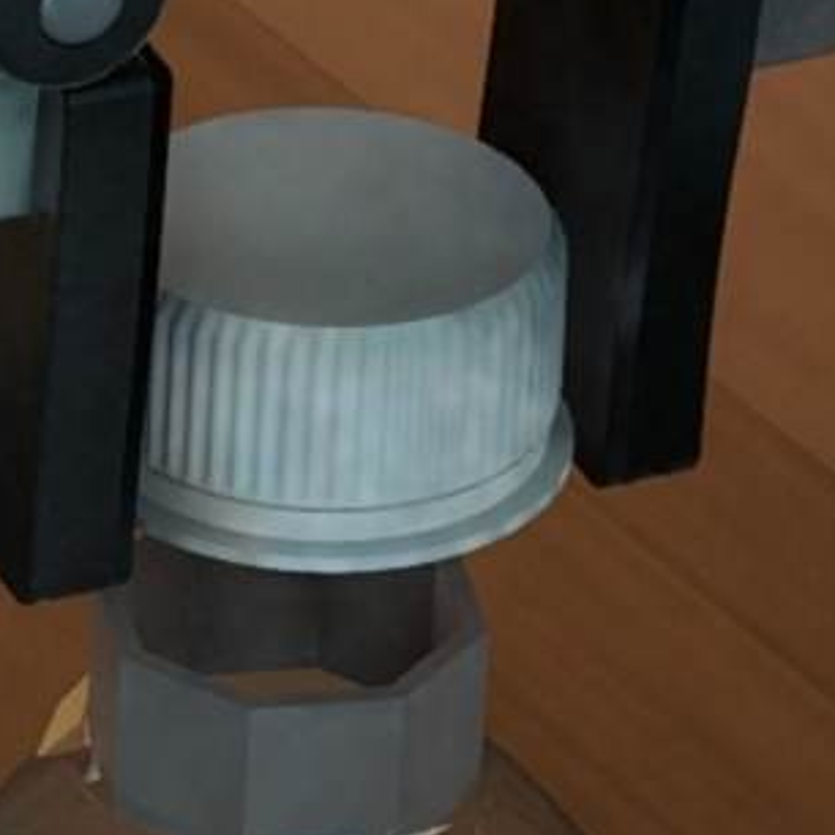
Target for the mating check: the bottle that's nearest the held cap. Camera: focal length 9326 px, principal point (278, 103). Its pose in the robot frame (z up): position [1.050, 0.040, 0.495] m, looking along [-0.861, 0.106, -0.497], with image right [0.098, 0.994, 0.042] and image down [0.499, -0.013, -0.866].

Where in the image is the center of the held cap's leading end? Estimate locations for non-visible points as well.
(317, 442)
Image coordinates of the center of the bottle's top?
(290, 600)
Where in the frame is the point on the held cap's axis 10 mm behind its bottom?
(323, 297)
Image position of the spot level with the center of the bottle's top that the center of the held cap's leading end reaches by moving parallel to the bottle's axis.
(307, 628)
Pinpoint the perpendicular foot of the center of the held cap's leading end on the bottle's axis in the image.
(299, 415)
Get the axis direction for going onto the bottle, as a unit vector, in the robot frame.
[0.00, 0.00, -1.00]
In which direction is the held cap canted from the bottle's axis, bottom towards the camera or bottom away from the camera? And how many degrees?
1 degree towards
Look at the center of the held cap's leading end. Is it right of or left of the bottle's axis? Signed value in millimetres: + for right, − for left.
1.1
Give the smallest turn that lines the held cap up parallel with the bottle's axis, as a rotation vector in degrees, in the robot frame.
[0, 1, 0]
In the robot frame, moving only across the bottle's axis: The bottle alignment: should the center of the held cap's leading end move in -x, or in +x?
-x
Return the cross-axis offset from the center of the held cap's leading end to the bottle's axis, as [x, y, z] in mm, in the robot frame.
[-3.1, -0.8, 0.0]
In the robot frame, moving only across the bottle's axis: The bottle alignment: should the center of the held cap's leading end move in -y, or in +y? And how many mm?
0.8 mm -y
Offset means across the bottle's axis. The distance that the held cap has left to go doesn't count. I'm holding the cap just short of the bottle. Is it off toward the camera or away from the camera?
It's off toward the camera.
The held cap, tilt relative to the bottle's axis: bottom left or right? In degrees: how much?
1 degree right
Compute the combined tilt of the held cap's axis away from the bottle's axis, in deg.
1
